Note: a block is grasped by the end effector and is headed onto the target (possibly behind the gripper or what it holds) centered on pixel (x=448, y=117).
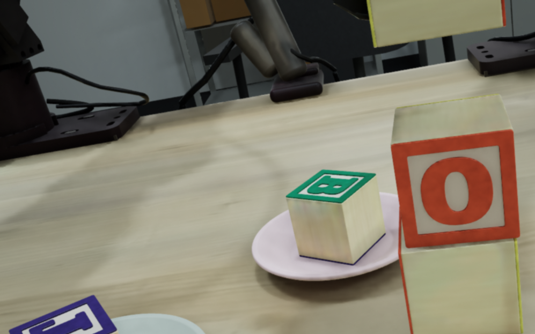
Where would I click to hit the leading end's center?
(438, 28)
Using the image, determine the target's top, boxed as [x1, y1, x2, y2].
[389, 92, 514, 145]
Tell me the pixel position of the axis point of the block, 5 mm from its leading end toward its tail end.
(435, 7)
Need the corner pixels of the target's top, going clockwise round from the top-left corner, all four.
(394, 107), (500, 92), (514, 129), (389, 145)
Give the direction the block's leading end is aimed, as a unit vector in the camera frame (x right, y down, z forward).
[0.18, 0.91, 0.38]
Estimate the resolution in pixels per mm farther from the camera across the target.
1.2
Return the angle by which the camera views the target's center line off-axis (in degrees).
72°
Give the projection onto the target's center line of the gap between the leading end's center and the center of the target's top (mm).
22.2 mm
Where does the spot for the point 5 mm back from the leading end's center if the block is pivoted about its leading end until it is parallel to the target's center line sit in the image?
(436, 7)
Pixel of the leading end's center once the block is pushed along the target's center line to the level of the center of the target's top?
(447, 113)
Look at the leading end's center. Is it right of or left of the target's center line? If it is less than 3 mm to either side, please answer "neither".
neither
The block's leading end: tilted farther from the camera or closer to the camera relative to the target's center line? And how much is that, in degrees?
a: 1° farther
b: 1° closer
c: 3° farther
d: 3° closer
d
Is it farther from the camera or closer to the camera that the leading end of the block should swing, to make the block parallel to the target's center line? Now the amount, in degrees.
Farther, 3°
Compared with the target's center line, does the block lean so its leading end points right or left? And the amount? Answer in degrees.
0°
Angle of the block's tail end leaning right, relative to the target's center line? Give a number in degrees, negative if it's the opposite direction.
0
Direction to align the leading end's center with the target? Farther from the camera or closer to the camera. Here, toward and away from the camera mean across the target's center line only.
Closer
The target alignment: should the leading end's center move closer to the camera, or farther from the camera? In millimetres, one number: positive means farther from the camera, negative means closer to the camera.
-3.2
